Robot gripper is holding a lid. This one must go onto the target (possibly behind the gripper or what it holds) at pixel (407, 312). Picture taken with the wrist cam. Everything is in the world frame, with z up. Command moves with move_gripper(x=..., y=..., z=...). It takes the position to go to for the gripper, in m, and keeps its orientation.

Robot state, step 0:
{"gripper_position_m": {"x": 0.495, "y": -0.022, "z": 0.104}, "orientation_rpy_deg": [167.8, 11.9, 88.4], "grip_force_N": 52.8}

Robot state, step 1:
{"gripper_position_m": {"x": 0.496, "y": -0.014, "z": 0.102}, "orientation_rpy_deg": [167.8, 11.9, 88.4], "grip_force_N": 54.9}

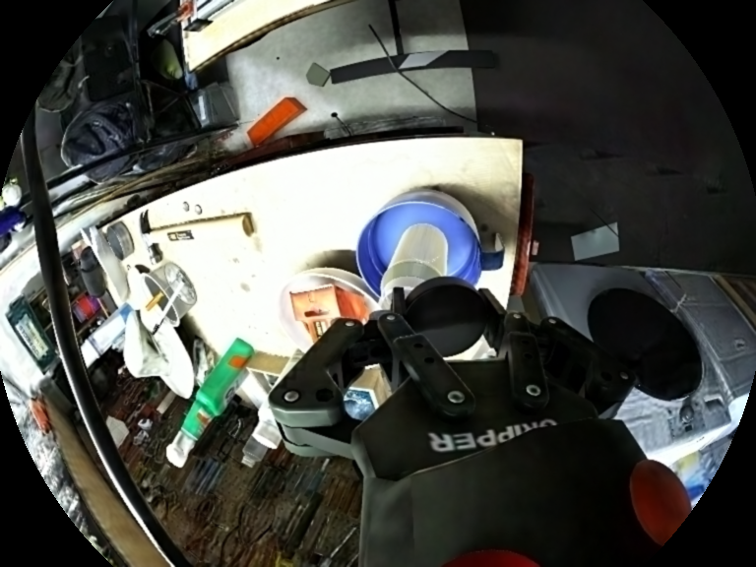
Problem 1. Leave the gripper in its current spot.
move_gripper(x=0.496, y=-0.014, z=0.102)

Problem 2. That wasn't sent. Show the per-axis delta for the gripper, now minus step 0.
{"x": 0.001, "y": 0.008, "z": -0.002}
